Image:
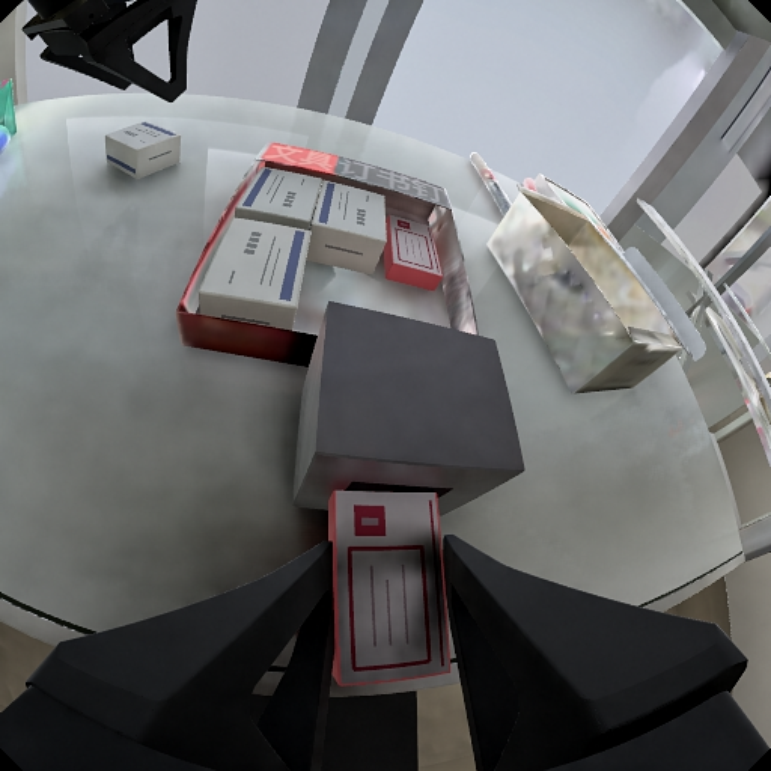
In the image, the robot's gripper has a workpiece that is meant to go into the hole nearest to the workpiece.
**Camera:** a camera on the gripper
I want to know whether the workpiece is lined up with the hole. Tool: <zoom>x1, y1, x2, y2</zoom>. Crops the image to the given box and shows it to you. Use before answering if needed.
<zoom>210, 360, 520, 670</zoom>
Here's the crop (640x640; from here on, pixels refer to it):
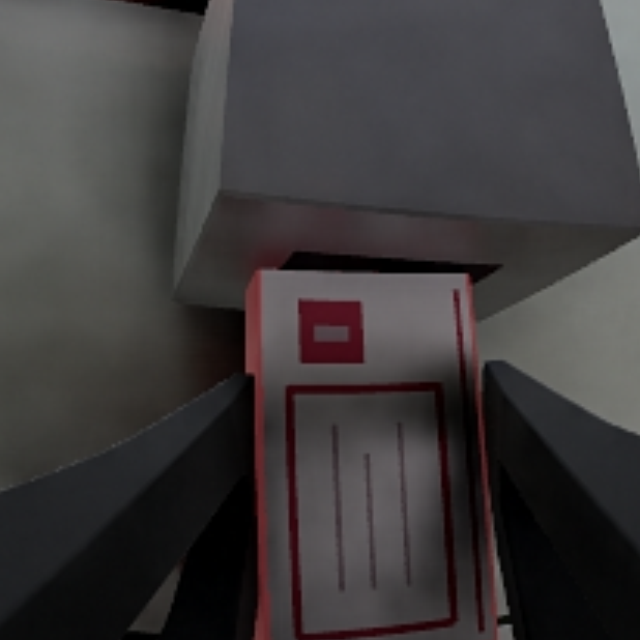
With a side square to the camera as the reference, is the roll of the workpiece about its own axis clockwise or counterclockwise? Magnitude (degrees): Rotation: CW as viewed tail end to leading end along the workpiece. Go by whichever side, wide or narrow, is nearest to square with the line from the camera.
Clockwise, 15 deg
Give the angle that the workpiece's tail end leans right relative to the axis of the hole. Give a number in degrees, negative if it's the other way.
+1
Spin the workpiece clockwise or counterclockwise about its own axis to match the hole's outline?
Clockwise
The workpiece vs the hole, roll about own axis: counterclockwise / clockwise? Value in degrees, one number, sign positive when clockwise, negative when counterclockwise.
-4
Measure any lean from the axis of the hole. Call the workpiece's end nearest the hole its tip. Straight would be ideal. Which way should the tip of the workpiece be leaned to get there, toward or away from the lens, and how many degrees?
Away from the lens, 2°
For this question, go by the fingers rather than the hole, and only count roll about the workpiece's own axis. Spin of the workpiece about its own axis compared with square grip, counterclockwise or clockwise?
Clockwise
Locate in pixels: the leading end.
(355, 282)
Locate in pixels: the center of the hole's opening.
(389, 272)
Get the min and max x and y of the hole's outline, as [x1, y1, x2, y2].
[272, 250, 506, 289]
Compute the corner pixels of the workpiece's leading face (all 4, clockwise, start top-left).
(256, 268), (469, 272), (439, 292), (245, 288)
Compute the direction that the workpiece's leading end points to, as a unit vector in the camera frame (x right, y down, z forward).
[-0.05, -0.86, 0.51]
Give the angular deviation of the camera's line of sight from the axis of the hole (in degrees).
74 deg
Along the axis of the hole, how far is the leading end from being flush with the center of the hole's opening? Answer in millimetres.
2 mm
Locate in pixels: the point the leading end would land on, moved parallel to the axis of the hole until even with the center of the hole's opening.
(355, 272)
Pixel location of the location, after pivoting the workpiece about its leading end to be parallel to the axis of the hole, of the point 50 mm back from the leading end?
(366, 636)
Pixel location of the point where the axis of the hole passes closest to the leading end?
(389, 283)
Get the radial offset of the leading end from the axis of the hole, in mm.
5 mm
